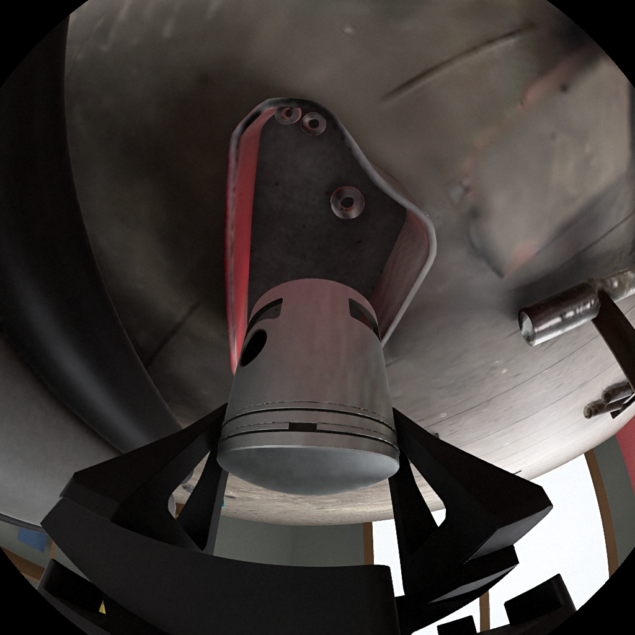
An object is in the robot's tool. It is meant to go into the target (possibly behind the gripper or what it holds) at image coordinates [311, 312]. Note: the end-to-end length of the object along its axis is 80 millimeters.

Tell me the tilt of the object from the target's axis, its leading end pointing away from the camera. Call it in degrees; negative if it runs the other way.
0.1
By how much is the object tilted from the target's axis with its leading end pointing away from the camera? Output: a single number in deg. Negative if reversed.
0.1
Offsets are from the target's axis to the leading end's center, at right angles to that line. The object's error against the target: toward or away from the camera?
Away
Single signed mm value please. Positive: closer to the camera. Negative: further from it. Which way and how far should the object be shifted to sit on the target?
10.8
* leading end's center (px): (313, 331)
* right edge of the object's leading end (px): (376, 333)
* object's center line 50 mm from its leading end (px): (309, 419)
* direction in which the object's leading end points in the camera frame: [0.02, -0.69, 0.73]
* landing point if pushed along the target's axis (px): (313, 327)
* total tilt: 0.6°
